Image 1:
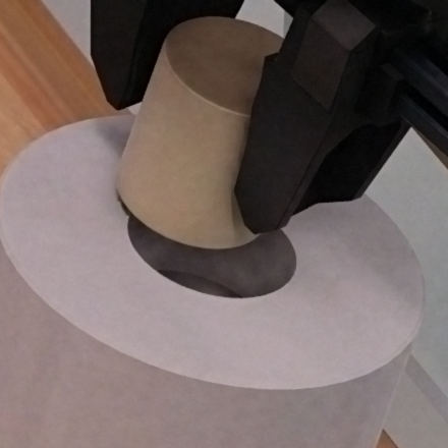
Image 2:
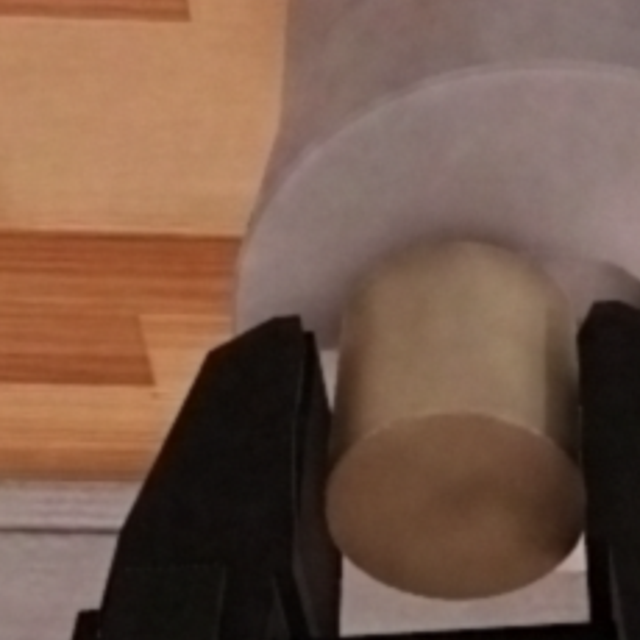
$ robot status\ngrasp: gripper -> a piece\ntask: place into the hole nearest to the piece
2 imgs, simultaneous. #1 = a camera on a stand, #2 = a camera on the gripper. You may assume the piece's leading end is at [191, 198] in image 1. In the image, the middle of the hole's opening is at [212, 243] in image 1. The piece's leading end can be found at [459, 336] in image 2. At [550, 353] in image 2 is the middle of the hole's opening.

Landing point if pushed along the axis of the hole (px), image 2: [460, 329]
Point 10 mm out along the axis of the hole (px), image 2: [547, 408]
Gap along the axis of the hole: 1.4 mm
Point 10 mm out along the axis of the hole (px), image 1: [226, 197]
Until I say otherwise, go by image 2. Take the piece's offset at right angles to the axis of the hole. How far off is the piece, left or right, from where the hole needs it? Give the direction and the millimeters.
10.9 mm left
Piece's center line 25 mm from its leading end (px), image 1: [234, 86]
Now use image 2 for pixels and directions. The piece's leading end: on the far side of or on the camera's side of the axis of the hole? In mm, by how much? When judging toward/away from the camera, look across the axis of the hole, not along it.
Camera's side, 2.4 mm
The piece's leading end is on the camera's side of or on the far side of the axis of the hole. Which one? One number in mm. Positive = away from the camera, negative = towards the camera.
-2.4
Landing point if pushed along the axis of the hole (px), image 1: [189, 204]
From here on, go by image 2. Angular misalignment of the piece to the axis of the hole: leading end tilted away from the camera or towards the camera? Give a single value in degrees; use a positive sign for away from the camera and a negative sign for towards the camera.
1
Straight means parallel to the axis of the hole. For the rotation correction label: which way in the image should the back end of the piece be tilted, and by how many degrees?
Left, 4°
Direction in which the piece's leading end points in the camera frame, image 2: [0.00, -0.67, 0.74]
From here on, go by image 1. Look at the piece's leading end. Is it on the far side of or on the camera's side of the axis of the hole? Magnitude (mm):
Far side, 9.5 mm
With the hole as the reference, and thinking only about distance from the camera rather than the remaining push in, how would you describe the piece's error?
Further from the camera than the target
